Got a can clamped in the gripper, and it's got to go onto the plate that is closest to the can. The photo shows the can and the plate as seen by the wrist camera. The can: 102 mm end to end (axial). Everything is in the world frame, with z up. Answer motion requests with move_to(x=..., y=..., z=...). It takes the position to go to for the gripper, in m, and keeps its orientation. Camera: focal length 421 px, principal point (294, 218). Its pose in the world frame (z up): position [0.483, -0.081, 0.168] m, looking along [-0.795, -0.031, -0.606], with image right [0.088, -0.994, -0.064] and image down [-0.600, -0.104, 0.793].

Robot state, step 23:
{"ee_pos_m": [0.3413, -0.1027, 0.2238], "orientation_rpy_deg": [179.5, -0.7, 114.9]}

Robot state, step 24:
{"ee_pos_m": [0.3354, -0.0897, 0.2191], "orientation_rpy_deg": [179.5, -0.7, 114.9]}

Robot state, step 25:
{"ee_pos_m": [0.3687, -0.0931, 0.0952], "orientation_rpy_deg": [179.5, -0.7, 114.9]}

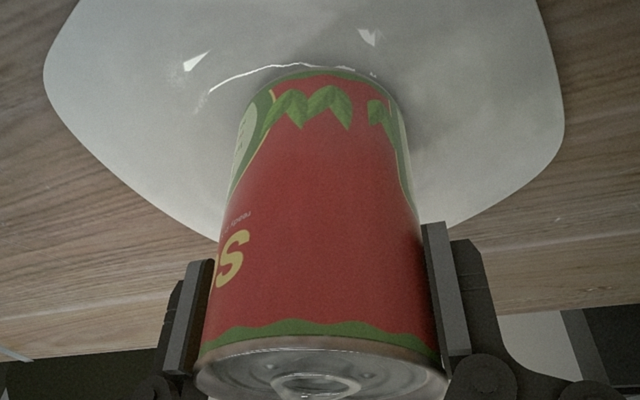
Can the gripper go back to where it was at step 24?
move_to(x=0.3354, y=-0.0897, z=0.2191)
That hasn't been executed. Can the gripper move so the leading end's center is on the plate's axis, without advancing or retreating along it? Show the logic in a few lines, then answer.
Now at [0.3687, -0.0931, 0.0952]
Move by [-0.0246, 0.0044, 0.0000]
x: 0.3687 - 0.0246 = 0.3441
y: -0.0931 + 0.0044 = -0.0887
z: 0.0952 + 0.0000 = 0.0952
=> move_to(x=0.3441, y=-0.0887, z=0.0952)
